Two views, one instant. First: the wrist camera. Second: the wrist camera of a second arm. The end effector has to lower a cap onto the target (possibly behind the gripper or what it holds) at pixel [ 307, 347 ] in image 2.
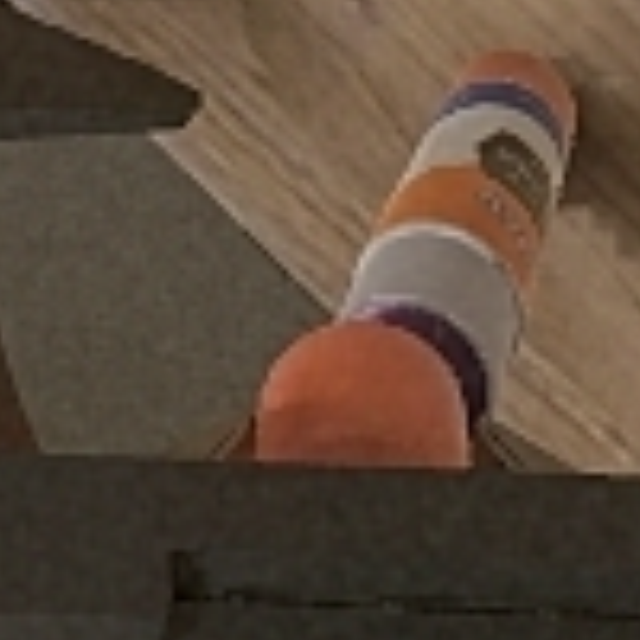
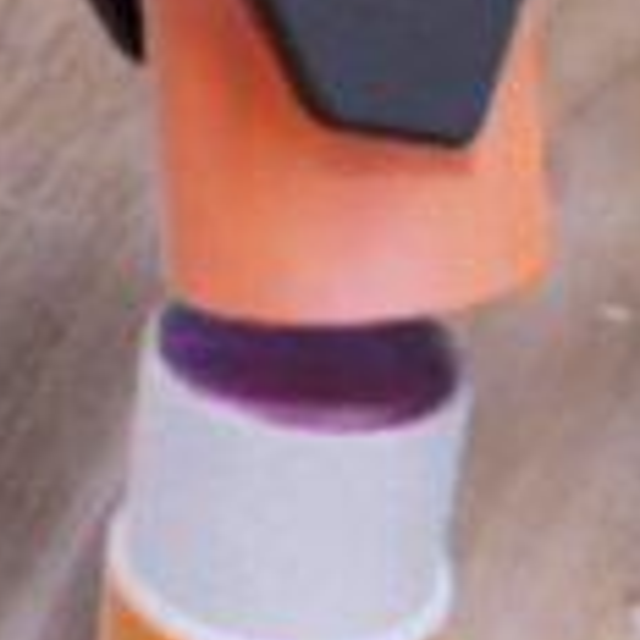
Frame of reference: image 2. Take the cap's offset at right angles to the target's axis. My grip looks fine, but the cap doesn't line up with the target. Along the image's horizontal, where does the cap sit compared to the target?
To the right of it.

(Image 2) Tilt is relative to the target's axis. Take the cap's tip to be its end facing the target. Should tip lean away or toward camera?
away

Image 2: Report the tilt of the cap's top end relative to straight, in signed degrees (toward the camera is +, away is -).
-11°

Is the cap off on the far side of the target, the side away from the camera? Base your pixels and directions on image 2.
No

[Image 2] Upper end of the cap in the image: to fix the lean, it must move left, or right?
right
